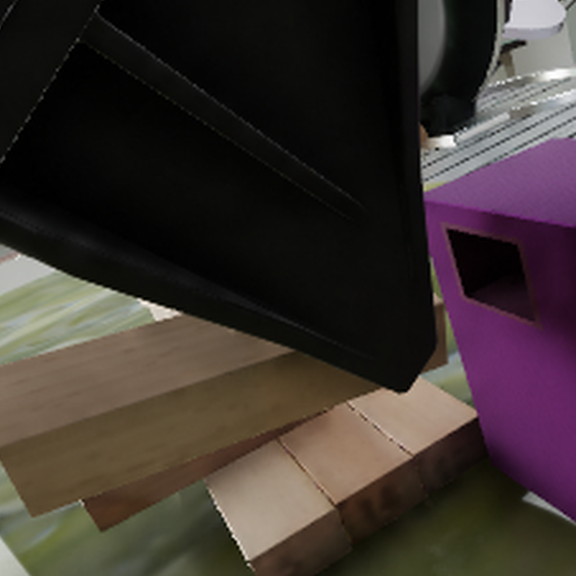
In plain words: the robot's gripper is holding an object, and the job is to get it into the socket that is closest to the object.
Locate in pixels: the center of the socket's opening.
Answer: (488, 273)
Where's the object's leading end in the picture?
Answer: (418, 307)
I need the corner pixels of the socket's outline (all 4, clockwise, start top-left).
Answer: (445, 227), (517, 244), (535, 322), (464, 296)
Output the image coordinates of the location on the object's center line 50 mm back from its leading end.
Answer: (168, 388)
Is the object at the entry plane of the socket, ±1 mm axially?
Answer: no
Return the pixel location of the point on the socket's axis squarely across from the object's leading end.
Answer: (419, 308)
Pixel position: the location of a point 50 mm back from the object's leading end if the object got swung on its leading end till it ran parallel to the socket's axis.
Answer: (185, 426)
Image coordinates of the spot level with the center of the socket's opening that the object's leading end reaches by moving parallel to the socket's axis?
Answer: (487, 272)
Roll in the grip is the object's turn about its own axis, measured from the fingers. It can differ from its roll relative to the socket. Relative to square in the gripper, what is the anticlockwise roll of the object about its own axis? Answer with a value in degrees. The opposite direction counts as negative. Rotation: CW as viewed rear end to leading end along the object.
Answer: -6
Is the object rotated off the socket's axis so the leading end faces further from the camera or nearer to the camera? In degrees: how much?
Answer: nearer, 1°
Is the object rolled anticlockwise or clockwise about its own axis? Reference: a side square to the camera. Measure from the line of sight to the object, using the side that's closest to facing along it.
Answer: clockwise
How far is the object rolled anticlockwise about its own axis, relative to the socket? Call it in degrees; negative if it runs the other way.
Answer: -12
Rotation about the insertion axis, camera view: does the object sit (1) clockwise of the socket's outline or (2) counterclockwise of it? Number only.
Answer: 1
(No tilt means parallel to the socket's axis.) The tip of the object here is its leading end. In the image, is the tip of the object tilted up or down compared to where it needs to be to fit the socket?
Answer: down
